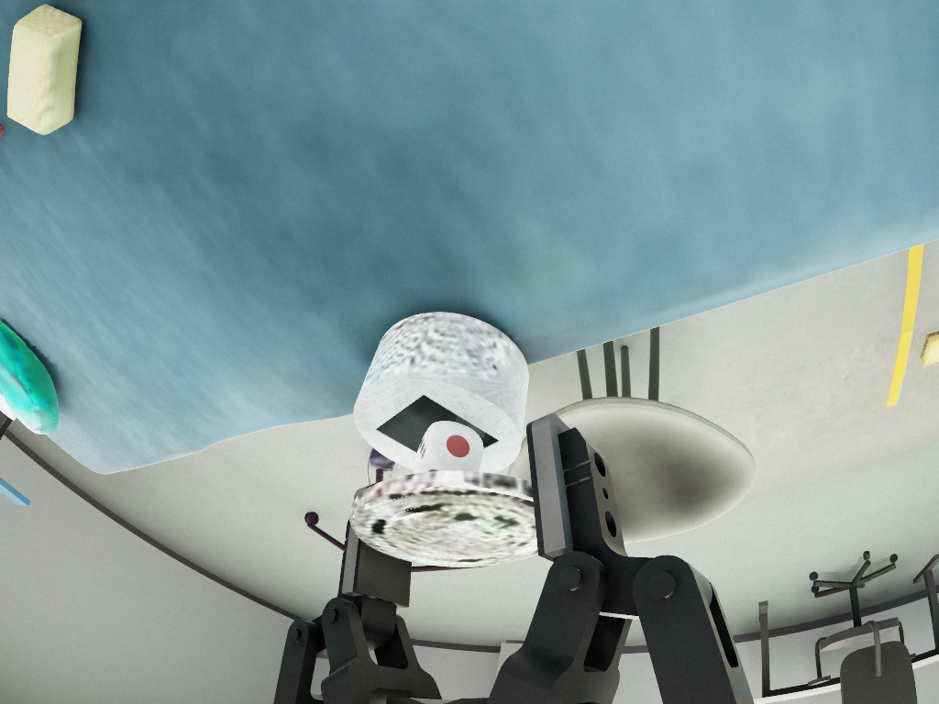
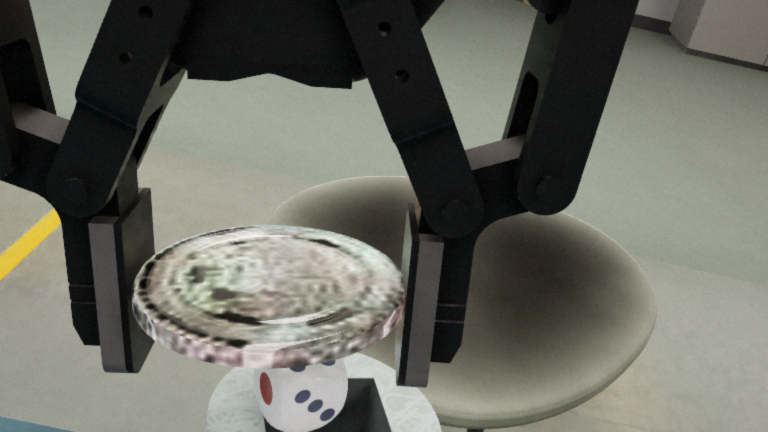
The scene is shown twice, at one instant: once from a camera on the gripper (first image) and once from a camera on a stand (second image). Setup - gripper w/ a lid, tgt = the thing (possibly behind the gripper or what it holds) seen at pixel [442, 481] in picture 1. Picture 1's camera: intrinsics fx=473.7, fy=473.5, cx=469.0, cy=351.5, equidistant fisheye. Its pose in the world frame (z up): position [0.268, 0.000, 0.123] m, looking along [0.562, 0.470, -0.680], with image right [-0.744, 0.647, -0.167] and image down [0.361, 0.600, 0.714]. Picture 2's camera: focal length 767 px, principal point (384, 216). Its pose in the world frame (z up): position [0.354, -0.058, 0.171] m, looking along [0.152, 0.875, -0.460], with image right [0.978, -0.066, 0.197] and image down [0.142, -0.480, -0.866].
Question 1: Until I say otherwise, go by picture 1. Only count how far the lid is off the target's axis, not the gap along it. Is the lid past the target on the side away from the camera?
No
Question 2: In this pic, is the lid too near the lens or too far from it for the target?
Too near
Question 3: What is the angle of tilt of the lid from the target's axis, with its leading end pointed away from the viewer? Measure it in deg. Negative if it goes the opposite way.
1
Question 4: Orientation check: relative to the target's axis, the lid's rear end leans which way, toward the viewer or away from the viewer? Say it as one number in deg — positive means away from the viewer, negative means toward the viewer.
-1
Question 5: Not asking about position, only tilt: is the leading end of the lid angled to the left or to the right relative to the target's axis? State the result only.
Left
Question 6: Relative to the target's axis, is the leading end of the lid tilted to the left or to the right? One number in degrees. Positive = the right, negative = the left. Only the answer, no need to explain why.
-9
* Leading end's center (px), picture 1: (458, 522)
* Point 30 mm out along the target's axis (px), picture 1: (421, 573)
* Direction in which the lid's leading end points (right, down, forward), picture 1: [0.00, -0.72, 0.69]
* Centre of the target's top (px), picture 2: (305, 352)
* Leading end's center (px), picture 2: (272, 292)
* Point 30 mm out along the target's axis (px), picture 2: (326, 243)
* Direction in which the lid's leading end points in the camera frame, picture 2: [-0.06, 0.92, 0.38]
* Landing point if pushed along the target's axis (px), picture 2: (263, 345)
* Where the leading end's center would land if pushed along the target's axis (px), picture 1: (467, 476)
